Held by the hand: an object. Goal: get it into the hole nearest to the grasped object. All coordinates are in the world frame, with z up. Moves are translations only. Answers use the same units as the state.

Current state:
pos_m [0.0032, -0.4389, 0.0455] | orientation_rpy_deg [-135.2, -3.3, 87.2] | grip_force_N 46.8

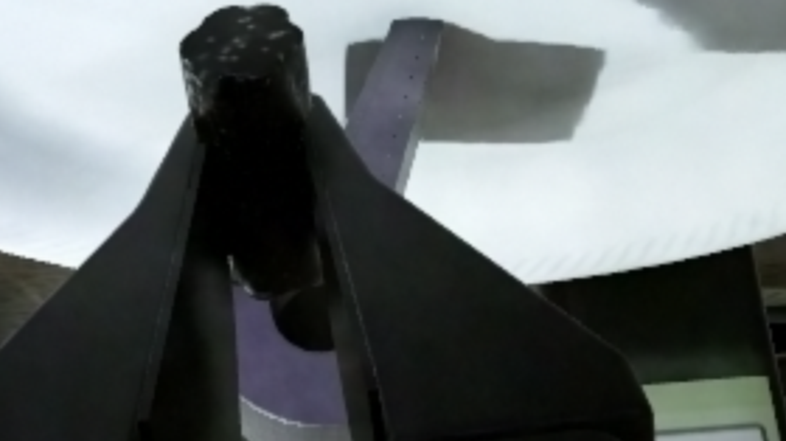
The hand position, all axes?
[0.0032, -0.4389, 0.0455]
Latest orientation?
[-135.2, -3.3, 87.2]
